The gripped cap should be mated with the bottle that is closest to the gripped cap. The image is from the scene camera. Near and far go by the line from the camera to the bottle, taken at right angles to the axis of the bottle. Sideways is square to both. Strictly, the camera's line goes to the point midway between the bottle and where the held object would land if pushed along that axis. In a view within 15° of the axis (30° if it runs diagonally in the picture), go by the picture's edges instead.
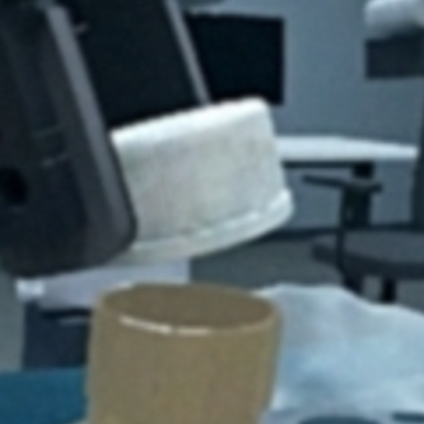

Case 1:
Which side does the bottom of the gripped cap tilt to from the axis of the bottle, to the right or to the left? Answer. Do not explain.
Right
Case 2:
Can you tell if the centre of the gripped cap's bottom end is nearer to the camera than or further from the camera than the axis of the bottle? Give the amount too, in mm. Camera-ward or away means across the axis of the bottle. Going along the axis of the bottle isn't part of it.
Hard to tell from this view: probably between 1.0 mm further and 11.0 mm further. A closer look or another angle would help.
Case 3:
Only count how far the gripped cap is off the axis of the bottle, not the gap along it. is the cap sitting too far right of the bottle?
no
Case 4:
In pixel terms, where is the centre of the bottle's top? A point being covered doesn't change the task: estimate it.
(187, 304)
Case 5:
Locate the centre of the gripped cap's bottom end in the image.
(184, 233)
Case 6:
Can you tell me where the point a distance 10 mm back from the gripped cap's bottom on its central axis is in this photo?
(171, 175)
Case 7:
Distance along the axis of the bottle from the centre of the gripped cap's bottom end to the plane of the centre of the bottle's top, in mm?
10.7 mm
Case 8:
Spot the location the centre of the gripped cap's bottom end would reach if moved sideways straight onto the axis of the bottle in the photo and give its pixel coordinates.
(193, 240)
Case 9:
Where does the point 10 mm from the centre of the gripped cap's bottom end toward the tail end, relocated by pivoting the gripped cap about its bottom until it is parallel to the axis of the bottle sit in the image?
(187, 174)
